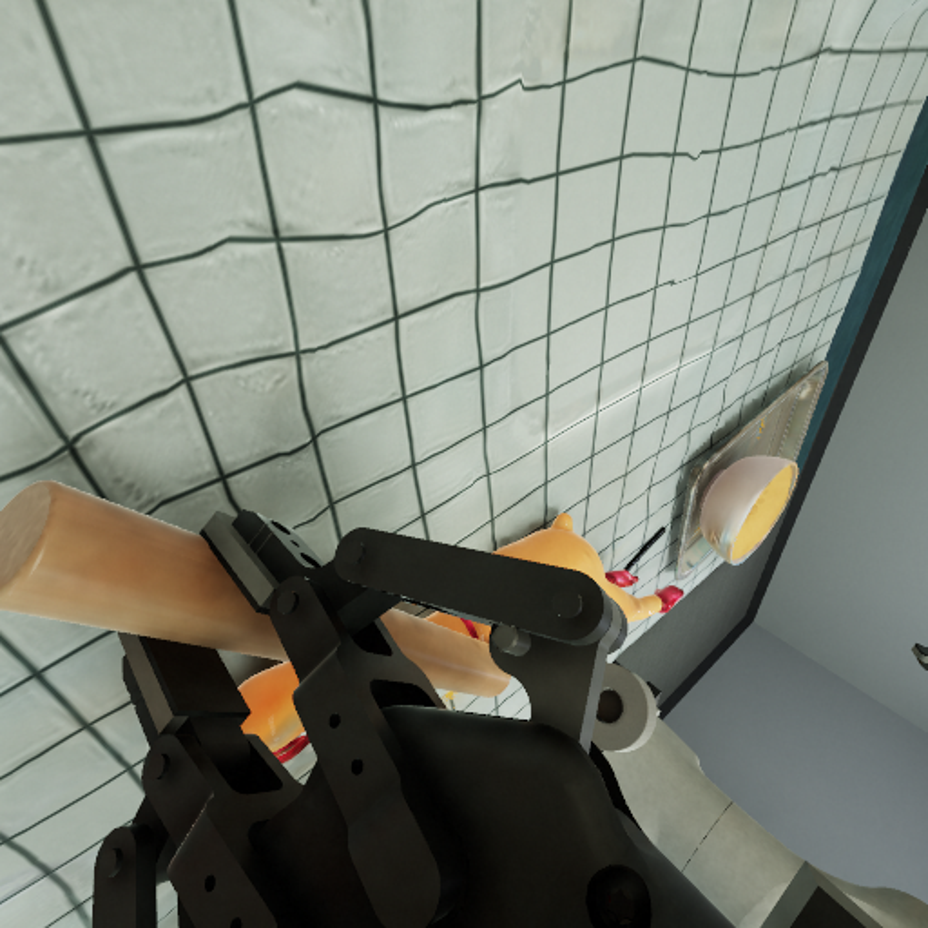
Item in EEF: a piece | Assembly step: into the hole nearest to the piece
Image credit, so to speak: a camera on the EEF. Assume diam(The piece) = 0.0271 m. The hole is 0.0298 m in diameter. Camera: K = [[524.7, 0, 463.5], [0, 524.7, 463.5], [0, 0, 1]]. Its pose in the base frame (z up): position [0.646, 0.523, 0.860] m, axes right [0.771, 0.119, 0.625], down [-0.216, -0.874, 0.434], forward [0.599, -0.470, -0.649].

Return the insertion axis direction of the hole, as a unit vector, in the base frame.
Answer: [0.74, -0.67, 0.00]
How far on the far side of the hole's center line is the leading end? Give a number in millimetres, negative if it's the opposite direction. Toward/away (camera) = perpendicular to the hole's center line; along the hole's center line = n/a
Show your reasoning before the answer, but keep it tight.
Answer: Leading end at [490, 671], hole at [606, 705]
Gap along the axis ≈ 234.6 mm
Pushed straight in, it lands at [608, 704]
Its miss has a component of 2.4 px to the near side
Scale that way ≈ 1.14 px/mm
Offset = 2.4 / 1.14 = 2.1 mm
Answer: -2.1
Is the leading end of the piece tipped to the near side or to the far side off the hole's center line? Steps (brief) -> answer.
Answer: Leading end at [490, 671]
50 mm back along its center line: [447, 659]
If it were straight, that would be at [443, 658]
The difference has a component of 4.2 px to the near side
At about 1.74 px/mm, that's 4.2 / 1.74 = 2.4 mm
Its tail end leans asin(2.4 / 50) = 3° that way, so its leading end points to the far side
Answer: far side
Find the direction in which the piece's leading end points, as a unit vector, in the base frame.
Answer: [0.73, -0.69, -0.04]
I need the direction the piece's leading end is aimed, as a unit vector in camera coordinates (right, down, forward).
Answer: [0.45, 0.42, 0.78]
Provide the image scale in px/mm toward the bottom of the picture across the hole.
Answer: 1.2
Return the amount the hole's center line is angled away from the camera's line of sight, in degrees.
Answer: 16°
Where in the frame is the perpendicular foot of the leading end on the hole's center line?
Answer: [486, 673]
